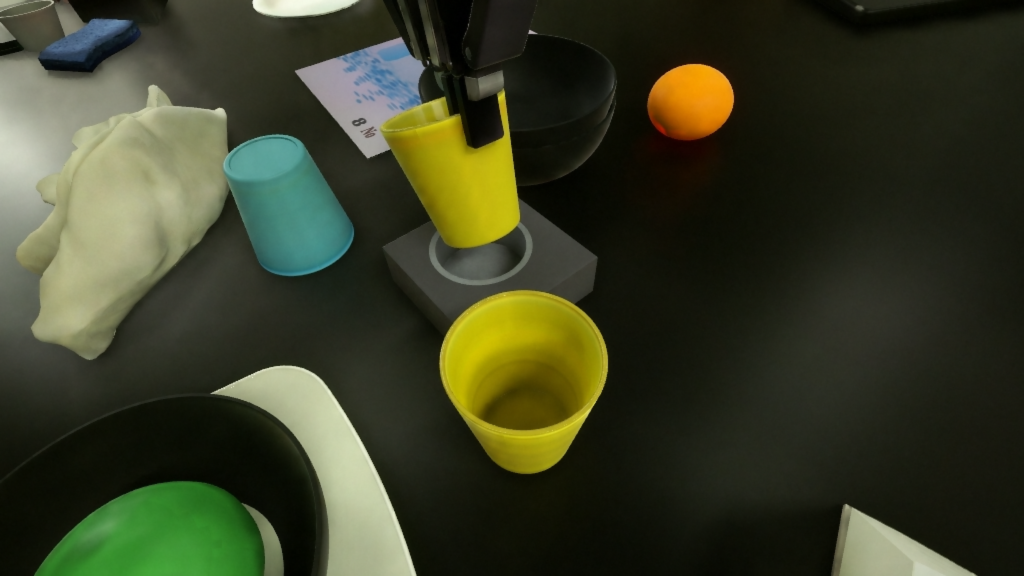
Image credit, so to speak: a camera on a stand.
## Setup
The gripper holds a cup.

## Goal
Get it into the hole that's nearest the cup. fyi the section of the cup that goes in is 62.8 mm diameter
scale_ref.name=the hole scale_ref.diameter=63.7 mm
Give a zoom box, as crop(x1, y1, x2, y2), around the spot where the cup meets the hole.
crop(300, 0, 620, 320)
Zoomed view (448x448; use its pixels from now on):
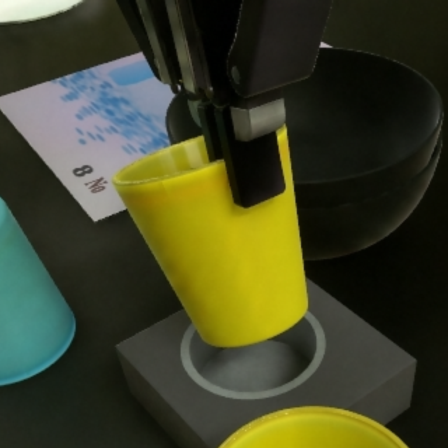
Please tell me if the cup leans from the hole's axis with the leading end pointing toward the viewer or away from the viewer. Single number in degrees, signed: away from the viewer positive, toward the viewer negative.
-20
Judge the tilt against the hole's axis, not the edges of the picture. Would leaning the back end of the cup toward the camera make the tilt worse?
No
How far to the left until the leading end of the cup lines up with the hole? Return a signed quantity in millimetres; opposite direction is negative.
2.3
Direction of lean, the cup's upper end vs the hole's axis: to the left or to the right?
Left
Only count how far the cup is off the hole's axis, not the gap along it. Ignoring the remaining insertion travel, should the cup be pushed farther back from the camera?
No.
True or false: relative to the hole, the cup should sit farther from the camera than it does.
False
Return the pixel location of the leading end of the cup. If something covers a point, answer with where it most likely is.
[254, 320]
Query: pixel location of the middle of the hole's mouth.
[253, 343]
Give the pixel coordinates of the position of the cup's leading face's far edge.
[255, 299]
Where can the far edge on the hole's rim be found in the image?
[248, 301]
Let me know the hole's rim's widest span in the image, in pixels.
128
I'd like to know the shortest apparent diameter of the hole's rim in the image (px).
90
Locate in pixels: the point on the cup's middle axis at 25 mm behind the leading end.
[239, 273]
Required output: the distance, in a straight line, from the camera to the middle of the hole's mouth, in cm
33.8 cm
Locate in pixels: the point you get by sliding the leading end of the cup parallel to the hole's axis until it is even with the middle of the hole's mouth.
[256, 336]
